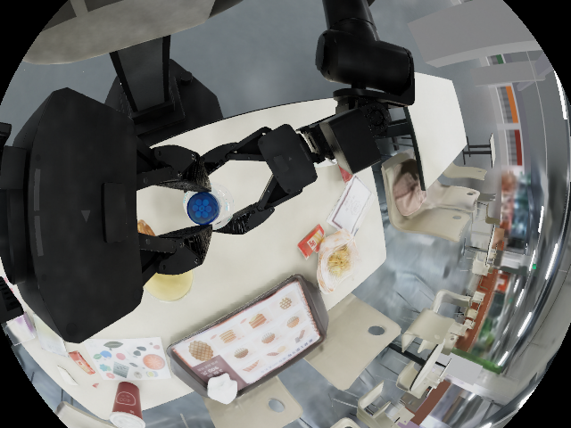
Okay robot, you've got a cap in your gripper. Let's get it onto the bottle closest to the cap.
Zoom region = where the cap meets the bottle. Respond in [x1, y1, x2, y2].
[160, 160, 260, 260]
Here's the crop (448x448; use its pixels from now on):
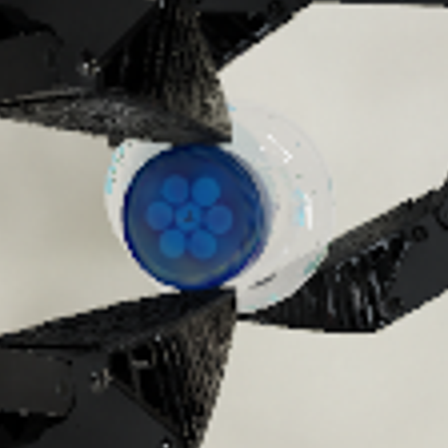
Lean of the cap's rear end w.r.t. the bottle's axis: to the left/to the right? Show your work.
Leading end at [204, 216]
10 mm back along its center line: [195, 217]
If it were straight, that would be at [209, 219]
The difference has a component of 14.2 px to the left
At about 4.65 px/mm, that's 14.2 / 4.65 = 3.1 mm
Its rear end leans asin(3.1 / 10) = 18° that way, so its leading end points to the right
So: Left
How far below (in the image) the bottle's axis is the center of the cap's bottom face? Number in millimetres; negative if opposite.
-0.6
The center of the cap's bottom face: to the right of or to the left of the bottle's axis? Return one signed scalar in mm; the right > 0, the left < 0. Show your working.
Leading end at [204, 216], bottle at [252, 213]
Gap along the axis ≈ 13.0 mm
Pushed straight on, it lands at [197, 213]
Its miss has a component of 54.6 px to the left
Scale that way ≈ 4.15 px/mm
Offset = 54.6 / 4.15 = 13.2 mm
So: -13.2
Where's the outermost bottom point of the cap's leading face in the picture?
[206, 286]
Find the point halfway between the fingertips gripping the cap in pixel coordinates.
[216, 216]
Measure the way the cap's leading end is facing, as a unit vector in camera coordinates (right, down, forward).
[-0.19, -0.04, 0.98]
